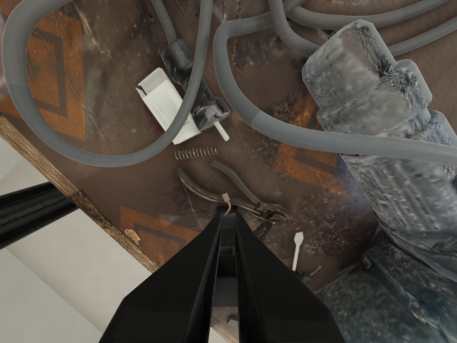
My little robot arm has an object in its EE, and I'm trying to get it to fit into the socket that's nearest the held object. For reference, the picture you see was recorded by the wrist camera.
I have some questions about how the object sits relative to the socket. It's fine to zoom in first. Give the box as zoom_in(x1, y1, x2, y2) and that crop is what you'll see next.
zoom_in(160, 180, 260, 280)
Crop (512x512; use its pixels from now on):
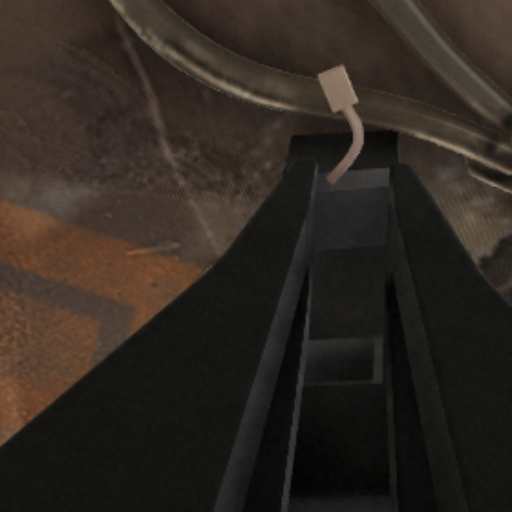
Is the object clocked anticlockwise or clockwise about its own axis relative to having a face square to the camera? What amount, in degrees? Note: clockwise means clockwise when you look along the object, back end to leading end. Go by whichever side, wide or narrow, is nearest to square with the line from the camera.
Anticlockwise, 9 degrees
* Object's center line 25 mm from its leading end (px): (351, 87)
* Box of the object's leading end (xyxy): [307, 224, 393, 252]
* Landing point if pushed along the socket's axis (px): (362, 349)
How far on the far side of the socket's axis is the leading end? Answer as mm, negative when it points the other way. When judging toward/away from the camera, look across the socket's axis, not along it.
1
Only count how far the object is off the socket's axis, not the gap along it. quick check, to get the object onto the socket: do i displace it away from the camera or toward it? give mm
toward the camera, 1 mm
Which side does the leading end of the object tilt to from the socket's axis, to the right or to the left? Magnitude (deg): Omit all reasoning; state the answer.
Left, 6 degrees
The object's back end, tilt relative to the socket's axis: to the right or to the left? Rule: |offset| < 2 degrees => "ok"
Right
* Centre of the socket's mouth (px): (323, 359)
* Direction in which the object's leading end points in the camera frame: [-0.01, 0.96, 0.28]
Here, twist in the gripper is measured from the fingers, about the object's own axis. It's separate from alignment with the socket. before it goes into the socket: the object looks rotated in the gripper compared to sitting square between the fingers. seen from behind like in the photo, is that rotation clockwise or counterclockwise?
counterclockwise
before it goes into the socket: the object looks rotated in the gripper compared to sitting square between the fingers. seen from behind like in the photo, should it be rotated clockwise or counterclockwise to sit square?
clockwise
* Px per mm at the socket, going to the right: 6.4
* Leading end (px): (350, 238)
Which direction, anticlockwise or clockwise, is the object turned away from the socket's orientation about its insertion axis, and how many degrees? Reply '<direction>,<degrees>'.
anticlockwise,12
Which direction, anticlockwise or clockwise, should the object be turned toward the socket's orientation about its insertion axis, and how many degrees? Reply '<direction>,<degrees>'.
clockwise,12
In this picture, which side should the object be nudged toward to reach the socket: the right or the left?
It should be nudged toward the left.
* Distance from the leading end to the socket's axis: 6 mm
